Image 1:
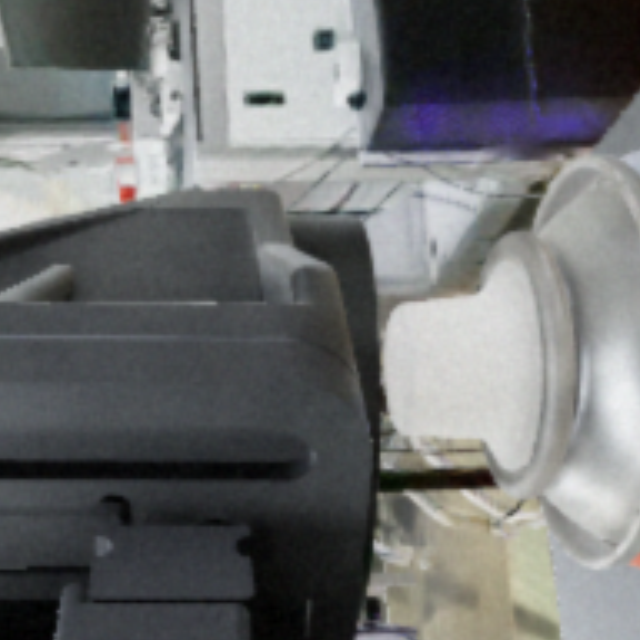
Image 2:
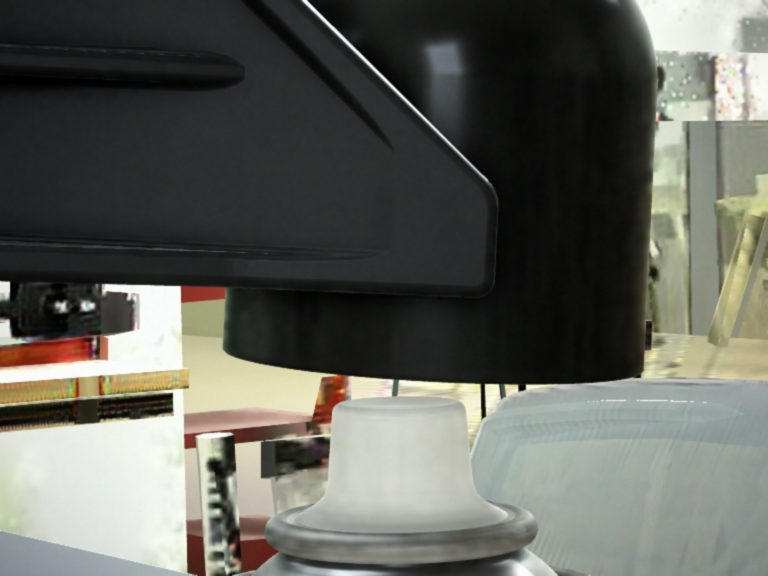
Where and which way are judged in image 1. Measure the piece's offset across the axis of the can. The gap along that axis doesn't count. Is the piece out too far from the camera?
Yes
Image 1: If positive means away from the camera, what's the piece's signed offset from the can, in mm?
+8 mm
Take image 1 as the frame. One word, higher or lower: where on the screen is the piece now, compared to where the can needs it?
lower
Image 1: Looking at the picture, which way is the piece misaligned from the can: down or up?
Down
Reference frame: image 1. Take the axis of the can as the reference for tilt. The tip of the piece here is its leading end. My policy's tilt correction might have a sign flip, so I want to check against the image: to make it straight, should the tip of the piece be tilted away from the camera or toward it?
The tip should be tilted away from the camera.
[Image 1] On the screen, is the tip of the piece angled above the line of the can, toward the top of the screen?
No
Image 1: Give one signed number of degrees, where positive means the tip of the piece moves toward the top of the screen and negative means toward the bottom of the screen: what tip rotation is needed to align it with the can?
3
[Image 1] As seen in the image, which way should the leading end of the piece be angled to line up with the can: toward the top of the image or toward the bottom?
top
